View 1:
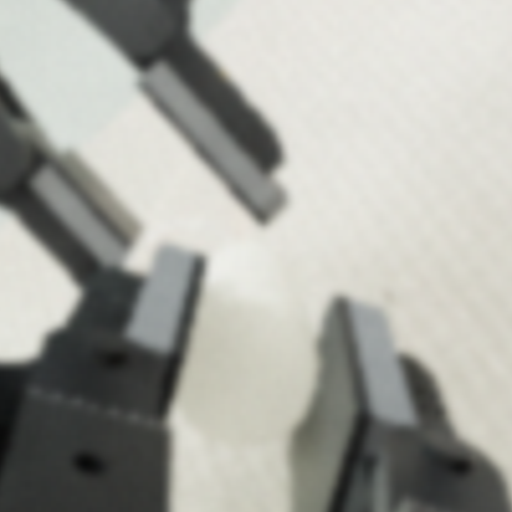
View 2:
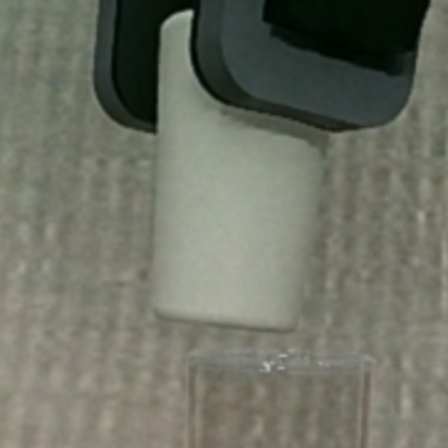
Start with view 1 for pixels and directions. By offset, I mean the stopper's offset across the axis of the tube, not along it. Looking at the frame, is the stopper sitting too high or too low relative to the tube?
Too low
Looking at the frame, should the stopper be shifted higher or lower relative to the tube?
Higher
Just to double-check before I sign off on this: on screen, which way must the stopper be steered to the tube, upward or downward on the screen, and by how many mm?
Upward, 0.6 mm
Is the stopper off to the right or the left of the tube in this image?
The right
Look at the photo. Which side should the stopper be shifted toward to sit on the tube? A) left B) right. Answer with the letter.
A
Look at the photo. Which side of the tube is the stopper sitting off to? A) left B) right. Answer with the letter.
B
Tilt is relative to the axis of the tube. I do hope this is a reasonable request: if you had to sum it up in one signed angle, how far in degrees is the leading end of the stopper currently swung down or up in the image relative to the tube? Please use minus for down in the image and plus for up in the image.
+6.1°
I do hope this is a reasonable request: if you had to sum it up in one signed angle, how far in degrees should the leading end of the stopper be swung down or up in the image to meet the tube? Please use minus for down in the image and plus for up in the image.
-6.1°
